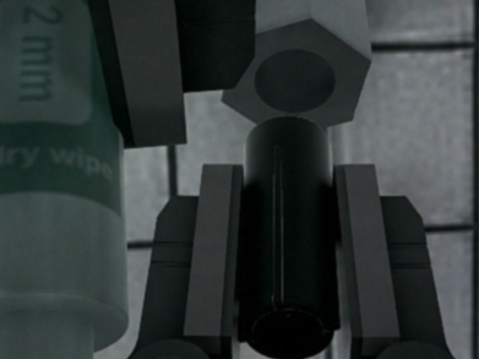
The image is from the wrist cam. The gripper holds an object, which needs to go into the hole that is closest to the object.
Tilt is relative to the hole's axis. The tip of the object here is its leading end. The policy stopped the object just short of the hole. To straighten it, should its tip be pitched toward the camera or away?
Its tip should be pitched toward the camera.
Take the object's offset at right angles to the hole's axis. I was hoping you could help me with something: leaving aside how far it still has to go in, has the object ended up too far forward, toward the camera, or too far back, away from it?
forward
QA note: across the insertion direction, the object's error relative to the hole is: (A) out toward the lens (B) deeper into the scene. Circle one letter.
A
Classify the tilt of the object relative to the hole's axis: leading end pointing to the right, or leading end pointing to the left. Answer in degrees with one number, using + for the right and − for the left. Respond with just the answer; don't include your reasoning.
0.3
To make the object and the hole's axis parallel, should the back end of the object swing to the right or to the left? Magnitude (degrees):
right, 0.3°
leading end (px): (287, 148)
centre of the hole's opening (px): (294, 81)
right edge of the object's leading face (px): (330, 147)
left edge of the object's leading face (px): (243, 148)
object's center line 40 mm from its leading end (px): (288, 325)
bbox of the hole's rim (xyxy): [254, 49, 335, 112]
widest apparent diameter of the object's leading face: 87 px
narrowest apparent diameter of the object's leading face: 65 px
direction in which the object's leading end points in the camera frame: [0.04, -0.60, 0.80]
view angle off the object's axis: 41.1°
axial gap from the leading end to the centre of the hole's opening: 23.4 mm
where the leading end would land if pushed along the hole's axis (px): (286, 69)
